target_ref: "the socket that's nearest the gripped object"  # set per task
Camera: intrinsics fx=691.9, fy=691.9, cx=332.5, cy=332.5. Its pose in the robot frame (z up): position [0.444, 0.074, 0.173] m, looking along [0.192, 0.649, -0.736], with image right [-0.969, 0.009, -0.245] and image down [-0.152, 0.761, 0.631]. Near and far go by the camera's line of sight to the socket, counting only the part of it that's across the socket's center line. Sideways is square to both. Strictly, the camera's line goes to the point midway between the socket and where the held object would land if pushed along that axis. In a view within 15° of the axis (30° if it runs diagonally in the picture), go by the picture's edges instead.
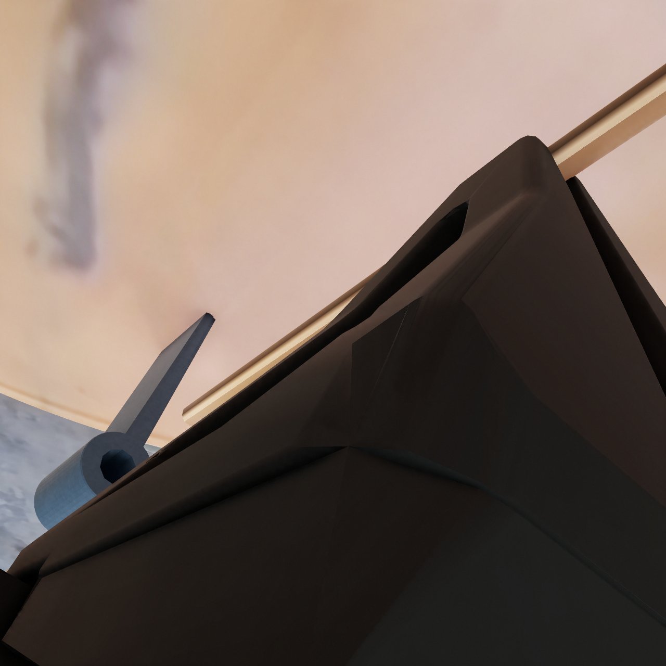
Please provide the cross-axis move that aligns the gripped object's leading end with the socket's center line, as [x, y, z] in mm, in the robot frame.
[2.6, -2.4, 8.2]
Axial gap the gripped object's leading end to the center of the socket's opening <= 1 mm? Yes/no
No
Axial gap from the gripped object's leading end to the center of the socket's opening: 26.7 mm
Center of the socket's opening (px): (118, 466)
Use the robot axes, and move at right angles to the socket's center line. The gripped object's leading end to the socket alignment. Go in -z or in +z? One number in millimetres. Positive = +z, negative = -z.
8.2
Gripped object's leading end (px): (190, 416)
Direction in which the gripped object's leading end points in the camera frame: [-0.56, 0.37, 0.74]
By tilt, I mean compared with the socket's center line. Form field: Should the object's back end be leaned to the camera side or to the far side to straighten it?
The back end should be leaned 11° to the far side.
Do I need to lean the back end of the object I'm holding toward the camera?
No.
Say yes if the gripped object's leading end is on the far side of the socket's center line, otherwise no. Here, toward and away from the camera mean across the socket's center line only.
Yes
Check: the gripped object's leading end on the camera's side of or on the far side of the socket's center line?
Far side
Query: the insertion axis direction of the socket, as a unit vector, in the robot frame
[0.68, 0.73, 0.00]
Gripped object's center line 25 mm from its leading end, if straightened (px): (245, 377)
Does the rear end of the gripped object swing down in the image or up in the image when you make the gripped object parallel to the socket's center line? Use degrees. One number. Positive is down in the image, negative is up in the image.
-1
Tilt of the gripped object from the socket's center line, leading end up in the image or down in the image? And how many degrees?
1 degree up
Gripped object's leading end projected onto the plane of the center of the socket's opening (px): (141, 451)
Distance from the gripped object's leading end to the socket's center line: 9.0 mm
